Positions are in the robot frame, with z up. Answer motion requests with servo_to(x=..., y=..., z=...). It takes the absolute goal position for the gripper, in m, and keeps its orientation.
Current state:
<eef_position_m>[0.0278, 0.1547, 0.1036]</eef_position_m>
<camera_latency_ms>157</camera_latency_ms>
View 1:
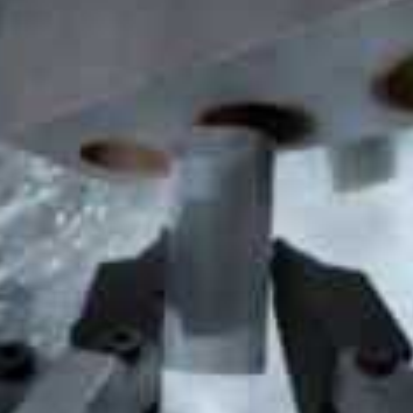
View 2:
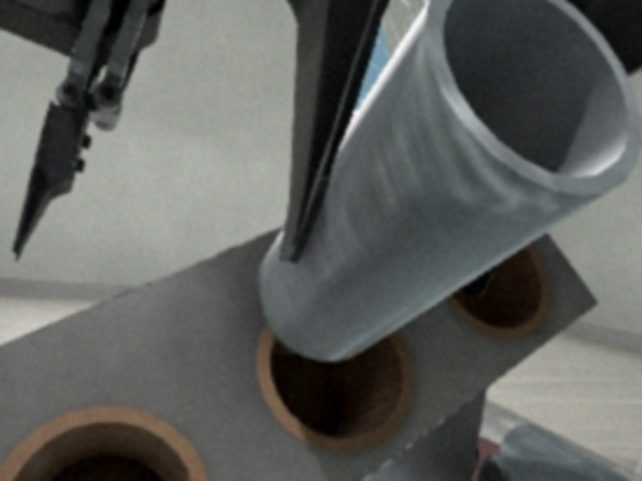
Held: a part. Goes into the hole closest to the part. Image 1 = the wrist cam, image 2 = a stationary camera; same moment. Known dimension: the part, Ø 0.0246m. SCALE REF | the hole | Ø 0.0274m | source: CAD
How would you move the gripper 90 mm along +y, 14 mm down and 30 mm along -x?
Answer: servo_to(x=-0.0022, y=0.2447, z=0.0896)
